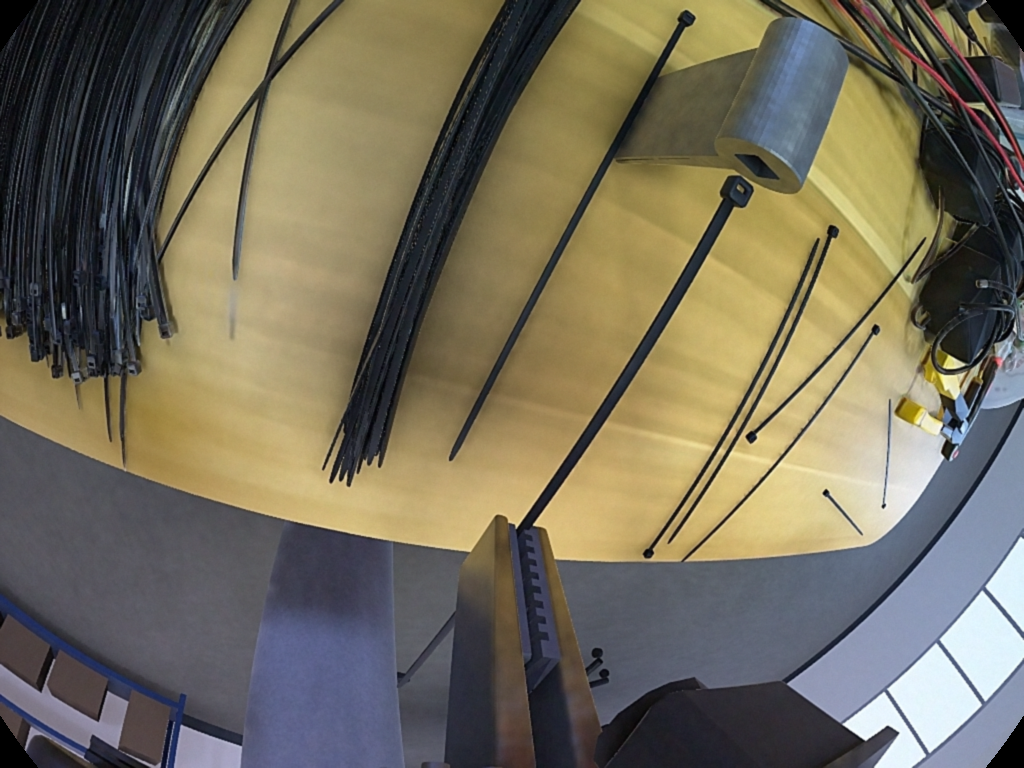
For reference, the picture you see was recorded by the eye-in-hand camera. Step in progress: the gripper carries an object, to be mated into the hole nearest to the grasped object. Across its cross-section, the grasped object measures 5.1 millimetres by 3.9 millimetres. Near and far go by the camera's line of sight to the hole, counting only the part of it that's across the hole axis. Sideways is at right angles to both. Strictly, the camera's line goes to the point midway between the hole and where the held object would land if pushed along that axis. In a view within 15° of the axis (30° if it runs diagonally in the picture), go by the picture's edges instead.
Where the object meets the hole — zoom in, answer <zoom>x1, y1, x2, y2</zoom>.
<zoom>690, 50, 900, 260</zoom>
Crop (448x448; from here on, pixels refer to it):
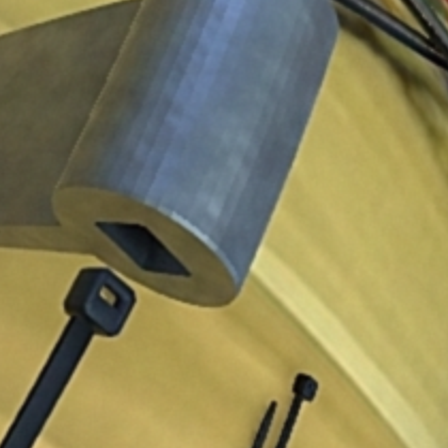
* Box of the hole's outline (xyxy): [91, 221, 194, 277]
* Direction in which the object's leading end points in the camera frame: [0.46, -0.82, -0.34]
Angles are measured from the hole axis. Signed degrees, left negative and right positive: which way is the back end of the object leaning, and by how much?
-2°
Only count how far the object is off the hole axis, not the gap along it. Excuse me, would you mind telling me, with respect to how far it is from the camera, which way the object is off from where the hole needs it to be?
Too near the camera
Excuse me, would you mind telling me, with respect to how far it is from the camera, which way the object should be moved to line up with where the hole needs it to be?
Farther from the camera
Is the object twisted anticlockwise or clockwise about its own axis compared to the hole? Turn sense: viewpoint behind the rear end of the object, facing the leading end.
Anticlockwise
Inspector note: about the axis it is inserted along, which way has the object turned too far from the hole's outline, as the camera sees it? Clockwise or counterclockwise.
counterclockwise
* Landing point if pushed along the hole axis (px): [135, 228]
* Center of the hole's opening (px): [143, 248]
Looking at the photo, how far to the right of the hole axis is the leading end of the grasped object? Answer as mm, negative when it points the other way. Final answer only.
-2
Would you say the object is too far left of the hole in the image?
Yes
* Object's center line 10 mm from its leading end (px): [66, 365]
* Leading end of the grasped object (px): [111, 278]
